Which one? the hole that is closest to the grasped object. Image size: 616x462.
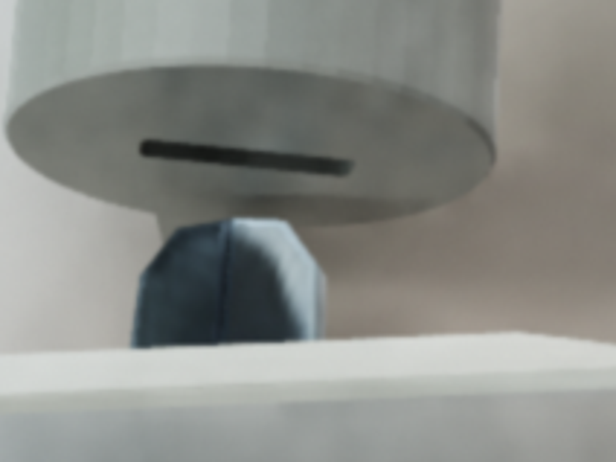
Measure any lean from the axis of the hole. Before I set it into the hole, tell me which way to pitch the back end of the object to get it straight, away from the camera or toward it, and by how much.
Away from the camera by 8°

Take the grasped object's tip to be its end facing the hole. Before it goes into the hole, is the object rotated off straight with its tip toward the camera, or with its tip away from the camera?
It's rotated with its tip away from the camera.

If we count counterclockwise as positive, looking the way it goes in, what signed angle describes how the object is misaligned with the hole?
25°

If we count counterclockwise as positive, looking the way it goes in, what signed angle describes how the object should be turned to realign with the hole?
-25°

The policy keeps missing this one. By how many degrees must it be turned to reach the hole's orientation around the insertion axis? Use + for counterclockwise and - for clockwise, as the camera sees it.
-25°

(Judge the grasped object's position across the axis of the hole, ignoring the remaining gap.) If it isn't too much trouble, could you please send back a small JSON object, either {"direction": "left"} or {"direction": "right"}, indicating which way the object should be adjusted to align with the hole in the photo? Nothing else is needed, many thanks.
{"direction": "right"}

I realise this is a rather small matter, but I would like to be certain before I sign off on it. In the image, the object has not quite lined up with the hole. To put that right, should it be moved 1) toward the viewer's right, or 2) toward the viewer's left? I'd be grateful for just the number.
1

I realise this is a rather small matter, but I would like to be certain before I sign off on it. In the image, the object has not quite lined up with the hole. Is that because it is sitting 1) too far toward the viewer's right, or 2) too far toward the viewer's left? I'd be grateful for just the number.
2

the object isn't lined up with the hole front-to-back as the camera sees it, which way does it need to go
forward, toward the camera

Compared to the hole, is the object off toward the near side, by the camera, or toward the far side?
Toward the far side, 12.4 mm.
